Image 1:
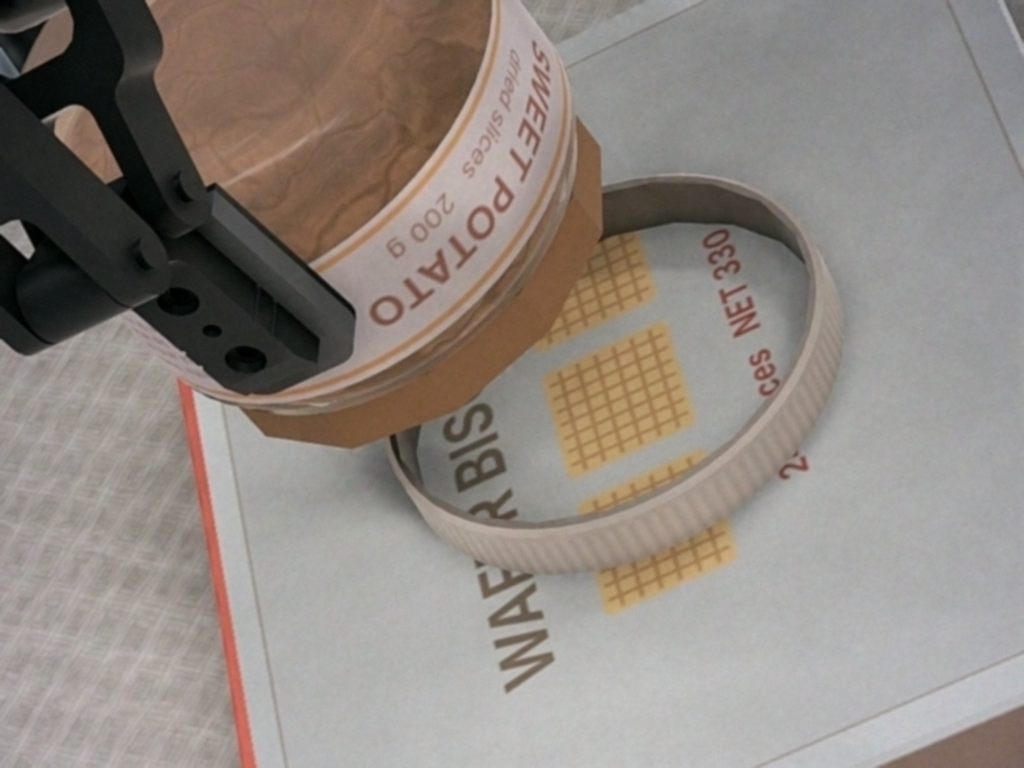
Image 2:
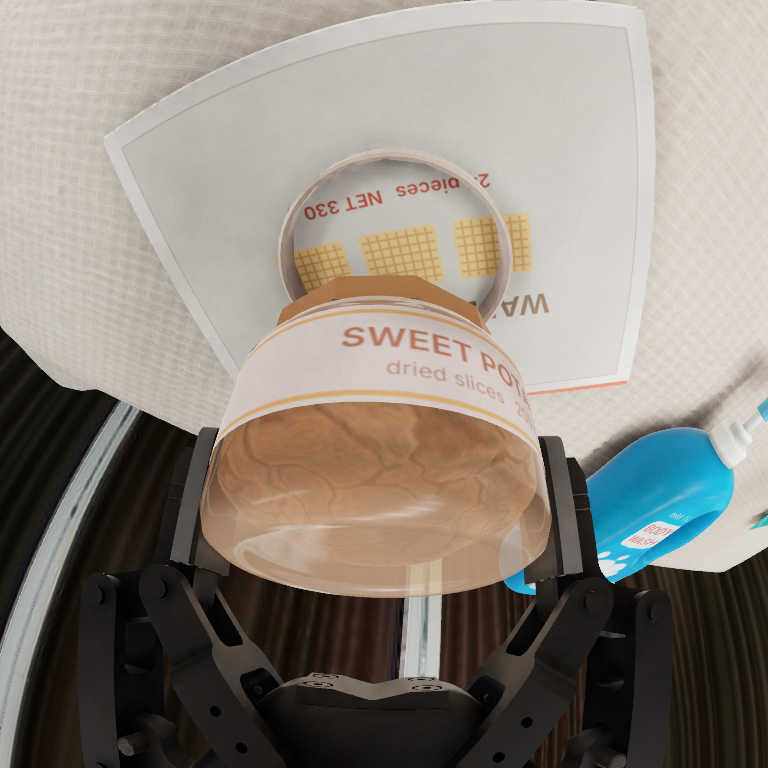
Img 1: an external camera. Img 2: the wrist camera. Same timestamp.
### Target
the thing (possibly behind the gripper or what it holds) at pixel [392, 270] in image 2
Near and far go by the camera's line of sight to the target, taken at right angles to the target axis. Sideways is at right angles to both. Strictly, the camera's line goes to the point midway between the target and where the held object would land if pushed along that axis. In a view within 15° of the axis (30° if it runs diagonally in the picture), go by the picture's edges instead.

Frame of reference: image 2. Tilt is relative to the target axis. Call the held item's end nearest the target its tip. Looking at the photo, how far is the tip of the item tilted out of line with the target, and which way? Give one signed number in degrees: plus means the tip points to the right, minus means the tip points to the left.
-4.4°
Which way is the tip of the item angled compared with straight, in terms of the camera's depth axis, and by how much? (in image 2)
Toward the camera, 5.1°
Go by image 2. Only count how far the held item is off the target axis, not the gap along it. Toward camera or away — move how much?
22.8 mm toward the camera.
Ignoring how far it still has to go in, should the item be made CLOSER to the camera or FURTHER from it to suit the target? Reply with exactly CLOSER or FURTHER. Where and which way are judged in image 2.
CLOSER
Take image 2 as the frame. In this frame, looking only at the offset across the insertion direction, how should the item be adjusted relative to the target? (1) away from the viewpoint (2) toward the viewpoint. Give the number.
2
